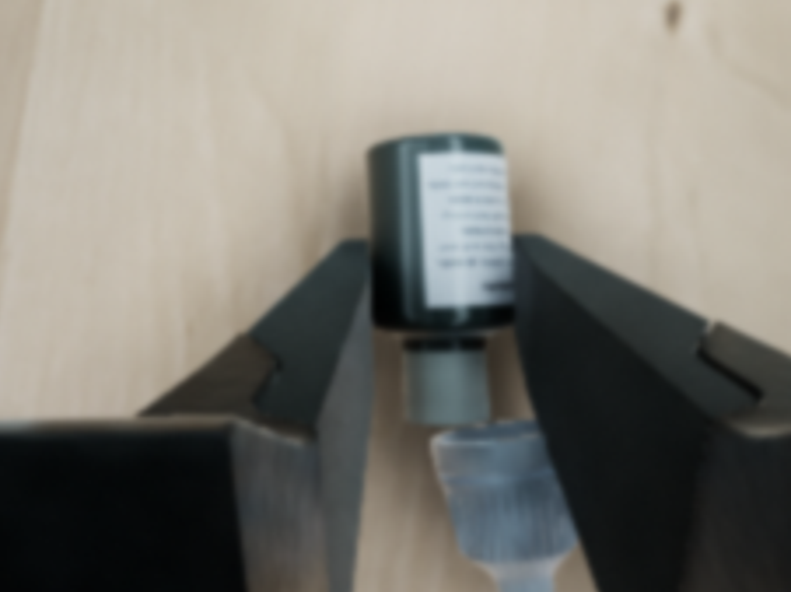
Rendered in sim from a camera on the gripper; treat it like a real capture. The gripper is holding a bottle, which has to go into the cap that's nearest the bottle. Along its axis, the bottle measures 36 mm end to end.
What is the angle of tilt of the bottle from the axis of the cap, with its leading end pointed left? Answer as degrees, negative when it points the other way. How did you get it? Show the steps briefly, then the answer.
Leading end at (447, 418)
30 mm back along its center line: (435, 189)
If it were straight, that would be at (409, 193)
The difference has a component of 26.6 px right
At about 7.46 px/mm, that's 26.6 / 7.46 = 3.6 mm
Its back end leans asin(3.6 / 30) = 7° that way, so its leading end points left
Final answer: 7
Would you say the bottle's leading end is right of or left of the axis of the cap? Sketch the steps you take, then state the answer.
Leading end at (447, 418), cap at (497, 431)
Gap along the axis ≈ 2.1 mm
Pushed straight in, it lands at (450, 435)
Its miss has a component of 47.6 px left
Scale that way ≈ 7.94 px/mm
Offset = 47.6 / 7.94 = 6.0 mm
Final answer: left
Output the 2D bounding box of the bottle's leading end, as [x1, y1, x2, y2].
[405, 412, 489, 425]
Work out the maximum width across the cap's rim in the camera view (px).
117 px
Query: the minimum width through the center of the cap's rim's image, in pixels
17 px
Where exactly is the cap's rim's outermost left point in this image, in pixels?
(440, 438)
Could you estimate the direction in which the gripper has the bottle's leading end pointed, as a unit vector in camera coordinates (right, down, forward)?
[0.03, 0.99, -0.13]
